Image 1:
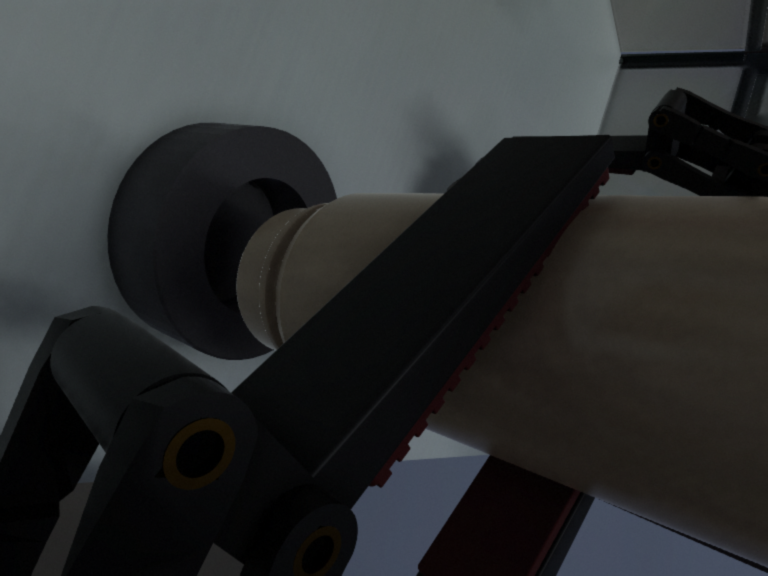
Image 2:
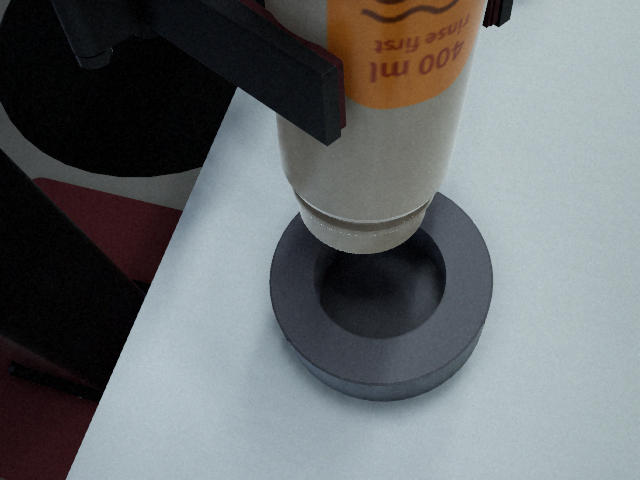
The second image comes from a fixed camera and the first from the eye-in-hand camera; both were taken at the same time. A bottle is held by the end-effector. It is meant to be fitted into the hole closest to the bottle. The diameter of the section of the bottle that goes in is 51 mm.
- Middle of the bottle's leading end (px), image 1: (300, 281)
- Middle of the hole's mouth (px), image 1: (264, 248)
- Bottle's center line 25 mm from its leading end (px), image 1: (352, 291)
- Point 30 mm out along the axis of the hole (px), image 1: (321, 263)
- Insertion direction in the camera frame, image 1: [-0.80, -0.22, 0.55]
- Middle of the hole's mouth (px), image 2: (379, 274)
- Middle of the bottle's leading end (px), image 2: (362, 200)
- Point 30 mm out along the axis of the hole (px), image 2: (375, 244)
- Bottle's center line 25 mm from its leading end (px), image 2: (364, 157)
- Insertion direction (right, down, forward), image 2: [0.12, 0.41, 0.90]
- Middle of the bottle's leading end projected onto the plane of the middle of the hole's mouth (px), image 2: (367, 240)
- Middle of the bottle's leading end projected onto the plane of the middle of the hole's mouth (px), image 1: (230, 259)
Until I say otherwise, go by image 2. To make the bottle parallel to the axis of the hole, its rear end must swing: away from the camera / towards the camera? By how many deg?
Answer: 7 degrees towards
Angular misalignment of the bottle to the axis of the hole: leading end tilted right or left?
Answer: Left
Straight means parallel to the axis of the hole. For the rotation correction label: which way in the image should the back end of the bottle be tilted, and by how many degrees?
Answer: Left, 6°
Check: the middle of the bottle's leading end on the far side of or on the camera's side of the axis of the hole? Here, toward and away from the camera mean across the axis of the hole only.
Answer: Far side
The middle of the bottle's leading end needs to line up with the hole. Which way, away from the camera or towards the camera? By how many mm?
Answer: 15.8 mm towards
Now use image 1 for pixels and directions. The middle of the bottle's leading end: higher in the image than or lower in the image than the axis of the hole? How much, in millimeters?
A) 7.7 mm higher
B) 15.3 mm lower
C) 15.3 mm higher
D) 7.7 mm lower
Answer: D
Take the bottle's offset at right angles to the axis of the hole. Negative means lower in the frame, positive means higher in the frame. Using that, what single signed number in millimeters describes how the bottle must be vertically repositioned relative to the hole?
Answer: +7.7 mm
